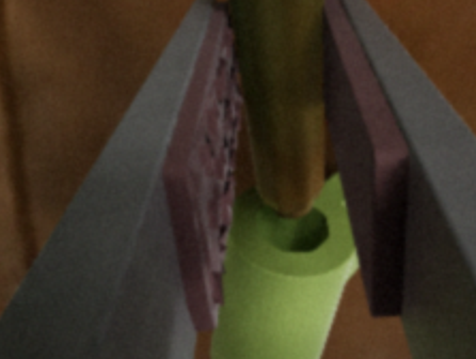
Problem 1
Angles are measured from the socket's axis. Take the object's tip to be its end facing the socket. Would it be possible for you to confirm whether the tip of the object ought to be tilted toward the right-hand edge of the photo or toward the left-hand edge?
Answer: It ought to be tilted toward the left-hand edge.

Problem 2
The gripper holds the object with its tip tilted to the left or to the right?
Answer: The tip is tilted to the right.

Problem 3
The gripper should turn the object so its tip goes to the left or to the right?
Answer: So the tip goes to the left.

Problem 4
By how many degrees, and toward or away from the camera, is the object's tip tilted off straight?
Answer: 10 degrees, away from the camera.

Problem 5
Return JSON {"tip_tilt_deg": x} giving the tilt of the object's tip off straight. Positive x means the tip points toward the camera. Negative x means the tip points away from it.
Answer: {"tip_tilt_deg": -10}

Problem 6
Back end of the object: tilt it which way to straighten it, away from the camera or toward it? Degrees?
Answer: Away from the camera, 10°

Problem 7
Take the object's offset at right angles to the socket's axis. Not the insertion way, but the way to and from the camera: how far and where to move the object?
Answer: 4.7 mm closer to the camera

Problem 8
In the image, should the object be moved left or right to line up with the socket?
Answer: Right
